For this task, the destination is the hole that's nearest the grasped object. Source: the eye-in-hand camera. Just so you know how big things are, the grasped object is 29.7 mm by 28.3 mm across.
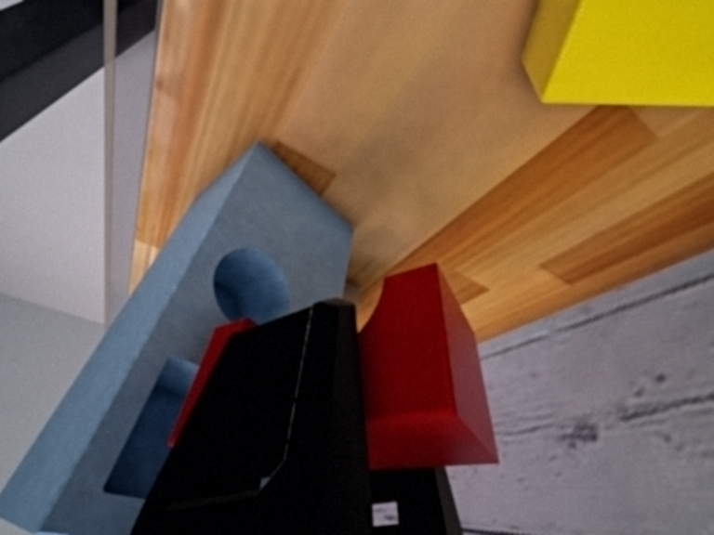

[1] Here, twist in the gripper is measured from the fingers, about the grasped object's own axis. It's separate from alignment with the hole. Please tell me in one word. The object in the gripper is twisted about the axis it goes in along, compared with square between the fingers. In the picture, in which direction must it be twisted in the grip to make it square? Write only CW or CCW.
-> CCW
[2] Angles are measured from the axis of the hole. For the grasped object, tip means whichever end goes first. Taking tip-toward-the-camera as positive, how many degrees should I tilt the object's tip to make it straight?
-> -12 degrees
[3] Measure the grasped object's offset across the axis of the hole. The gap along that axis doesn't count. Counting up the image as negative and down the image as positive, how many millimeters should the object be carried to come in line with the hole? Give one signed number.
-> +6 mm
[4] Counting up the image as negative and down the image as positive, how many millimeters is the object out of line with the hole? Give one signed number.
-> -6 mm
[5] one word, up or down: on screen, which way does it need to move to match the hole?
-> down
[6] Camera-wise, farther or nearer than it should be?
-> Farther
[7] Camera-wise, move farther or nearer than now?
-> Nearer
